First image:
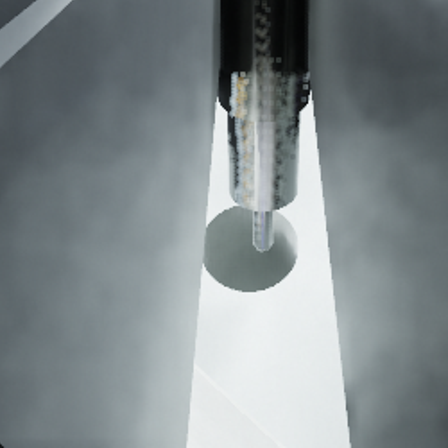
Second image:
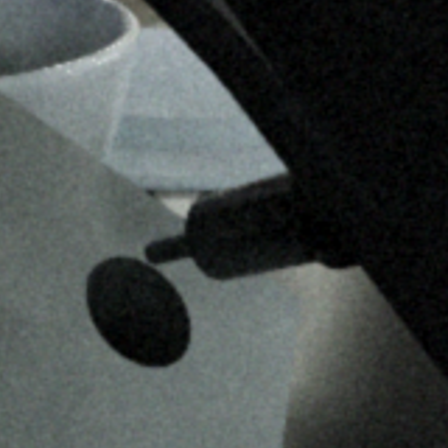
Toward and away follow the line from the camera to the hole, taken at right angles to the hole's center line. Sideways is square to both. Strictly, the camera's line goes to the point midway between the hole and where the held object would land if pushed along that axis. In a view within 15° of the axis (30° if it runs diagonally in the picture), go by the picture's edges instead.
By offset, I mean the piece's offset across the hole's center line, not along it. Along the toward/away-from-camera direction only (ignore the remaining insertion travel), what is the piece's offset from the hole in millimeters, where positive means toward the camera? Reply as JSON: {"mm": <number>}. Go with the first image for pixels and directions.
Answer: {"mm": 3.3}
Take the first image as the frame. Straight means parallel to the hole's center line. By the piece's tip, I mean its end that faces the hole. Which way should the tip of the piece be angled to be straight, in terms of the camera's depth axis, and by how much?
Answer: Away from the camera, 19.9°
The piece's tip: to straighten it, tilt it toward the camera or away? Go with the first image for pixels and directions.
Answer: Away, by 19.9°.
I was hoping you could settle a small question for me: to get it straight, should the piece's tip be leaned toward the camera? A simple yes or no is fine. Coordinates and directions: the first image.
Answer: No
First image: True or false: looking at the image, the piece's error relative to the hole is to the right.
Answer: True
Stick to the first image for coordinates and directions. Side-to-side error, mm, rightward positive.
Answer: 1.7 mm
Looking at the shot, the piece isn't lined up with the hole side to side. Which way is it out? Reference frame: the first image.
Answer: Right
